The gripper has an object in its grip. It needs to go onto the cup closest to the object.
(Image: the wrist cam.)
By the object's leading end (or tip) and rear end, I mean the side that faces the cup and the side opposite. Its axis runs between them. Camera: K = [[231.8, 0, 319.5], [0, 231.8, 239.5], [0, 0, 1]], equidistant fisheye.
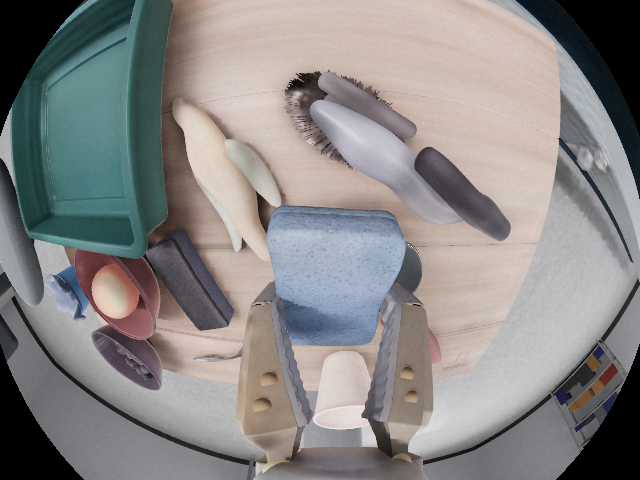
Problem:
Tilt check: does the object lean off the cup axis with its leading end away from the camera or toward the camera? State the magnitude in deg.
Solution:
toward, 14°
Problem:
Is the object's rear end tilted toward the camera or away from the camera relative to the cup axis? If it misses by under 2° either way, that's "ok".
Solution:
away
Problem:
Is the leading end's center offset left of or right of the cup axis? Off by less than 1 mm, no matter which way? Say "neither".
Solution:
left
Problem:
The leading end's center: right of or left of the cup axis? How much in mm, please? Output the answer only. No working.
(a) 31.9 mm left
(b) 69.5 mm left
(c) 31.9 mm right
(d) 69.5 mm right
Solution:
a
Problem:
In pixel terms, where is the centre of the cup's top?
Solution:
(380, 279)
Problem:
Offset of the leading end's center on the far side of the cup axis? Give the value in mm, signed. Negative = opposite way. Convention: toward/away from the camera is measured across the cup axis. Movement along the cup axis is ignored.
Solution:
-19.0
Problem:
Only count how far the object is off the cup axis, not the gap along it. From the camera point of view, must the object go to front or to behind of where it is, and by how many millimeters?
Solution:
To behind, 19.0 mm
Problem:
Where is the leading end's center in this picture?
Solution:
(332, 282)
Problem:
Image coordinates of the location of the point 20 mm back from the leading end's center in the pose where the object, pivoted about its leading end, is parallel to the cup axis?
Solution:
(333, 303)
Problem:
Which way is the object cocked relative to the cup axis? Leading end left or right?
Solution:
right
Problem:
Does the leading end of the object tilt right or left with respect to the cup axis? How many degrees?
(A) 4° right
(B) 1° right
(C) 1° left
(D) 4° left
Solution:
A
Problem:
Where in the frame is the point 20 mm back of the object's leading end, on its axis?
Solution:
(333, 309)
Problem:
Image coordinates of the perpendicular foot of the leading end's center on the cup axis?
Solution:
(385, 293)
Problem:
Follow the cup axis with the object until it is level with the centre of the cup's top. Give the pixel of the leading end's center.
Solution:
(331, 268)
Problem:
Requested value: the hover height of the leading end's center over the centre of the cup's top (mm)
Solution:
16.3 mm
